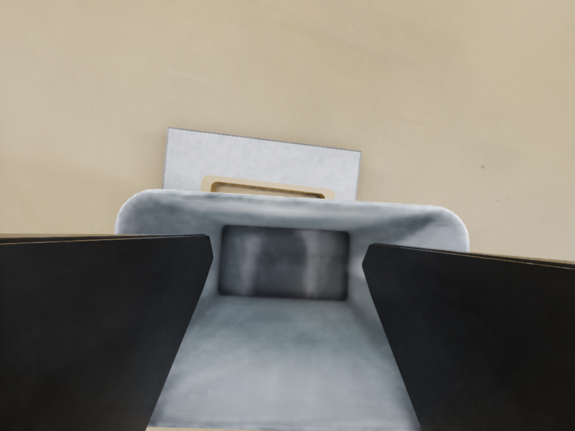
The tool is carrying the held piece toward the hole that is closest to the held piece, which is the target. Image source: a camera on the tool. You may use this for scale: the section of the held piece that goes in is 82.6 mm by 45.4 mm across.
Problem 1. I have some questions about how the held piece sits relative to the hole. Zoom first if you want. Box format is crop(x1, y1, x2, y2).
crop(170, 111, 490, 431)
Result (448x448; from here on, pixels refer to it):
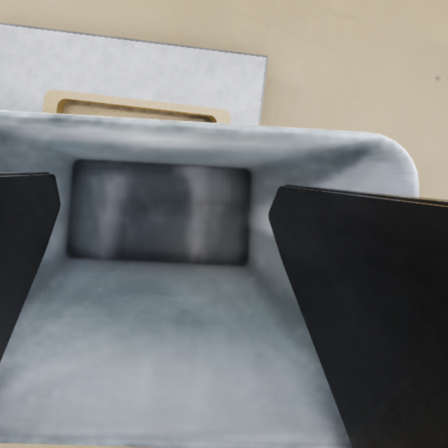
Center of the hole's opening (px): (133, 152)
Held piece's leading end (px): (160, 211)
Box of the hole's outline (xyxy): [48, 97, 217, 204]
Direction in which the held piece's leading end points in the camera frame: [-0.04, 0.07, 1.00]
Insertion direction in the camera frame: [-0.04, -0.04, 1.00]
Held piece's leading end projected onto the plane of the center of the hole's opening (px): (158, 199)
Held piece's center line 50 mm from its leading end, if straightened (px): (164, 250)

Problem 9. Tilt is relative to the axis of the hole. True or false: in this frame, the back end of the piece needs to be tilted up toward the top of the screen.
False

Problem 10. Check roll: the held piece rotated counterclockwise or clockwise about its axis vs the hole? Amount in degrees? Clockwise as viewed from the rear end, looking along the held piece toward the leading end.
Counterclockwise, 3°

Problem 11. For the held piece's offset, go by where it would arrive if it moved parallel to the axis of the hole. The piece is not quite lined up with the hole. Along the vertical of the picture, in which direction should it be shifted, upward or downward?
Upward

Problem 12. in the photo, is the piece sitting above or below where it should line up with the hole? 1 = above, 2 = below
2
